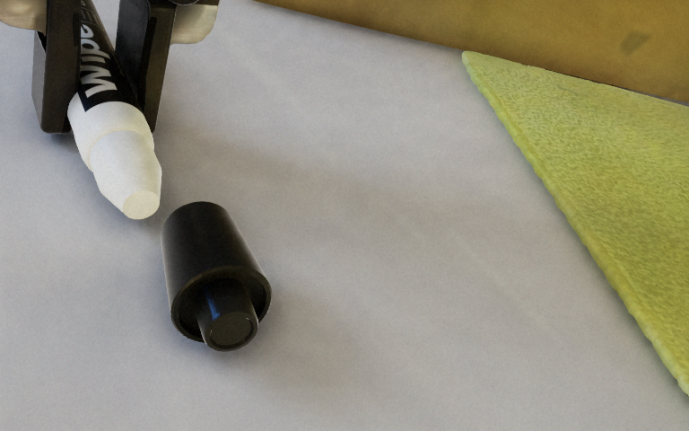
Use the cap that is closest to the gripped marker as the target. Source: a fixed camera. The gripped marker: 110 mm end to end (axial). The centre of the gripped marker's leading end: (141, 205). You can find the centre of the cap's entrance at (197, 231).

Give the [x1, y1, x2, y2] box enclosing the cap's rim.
[162, 202, 232, 259]

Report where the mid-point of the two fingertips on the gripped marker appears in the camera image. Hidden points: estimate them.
(91, 117)

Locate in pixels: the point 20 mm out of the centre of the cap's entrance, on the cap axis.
(180, 179)

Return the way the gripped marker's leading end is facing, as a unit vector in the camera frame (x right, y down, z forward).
[0.43, 0.63, -0.65]

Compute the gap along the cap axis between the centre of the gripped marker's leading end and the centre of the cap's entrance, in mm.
13 mm

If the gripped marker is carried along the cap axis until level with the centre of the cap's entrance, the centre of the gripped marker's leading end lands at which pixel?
(150, 241)

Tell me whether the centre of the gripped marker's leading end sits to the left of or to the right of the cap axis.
left

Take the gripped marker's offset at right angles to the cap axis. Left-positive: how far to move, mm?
-10 mm

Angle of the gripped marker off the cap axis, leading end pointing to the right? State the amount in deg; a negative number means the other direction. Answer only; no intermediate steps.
5

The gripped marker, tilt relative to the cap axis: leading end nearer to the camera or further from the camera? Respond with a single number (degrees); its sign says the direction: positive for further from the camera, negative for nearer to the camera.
6

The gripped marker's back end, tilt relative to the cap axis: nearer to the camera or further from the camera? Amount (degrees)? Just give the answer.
nearer, 6°

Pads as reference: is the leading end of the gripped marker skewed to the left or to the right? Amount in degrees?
0°

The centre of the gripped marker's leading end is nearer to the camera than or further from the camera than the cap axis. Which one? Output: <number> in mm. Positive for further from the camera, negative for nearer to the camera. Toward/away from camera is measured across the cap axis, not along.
-1

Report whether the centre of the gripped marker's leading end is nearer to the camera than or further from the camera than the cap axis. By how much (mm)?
nearer, 1 mm
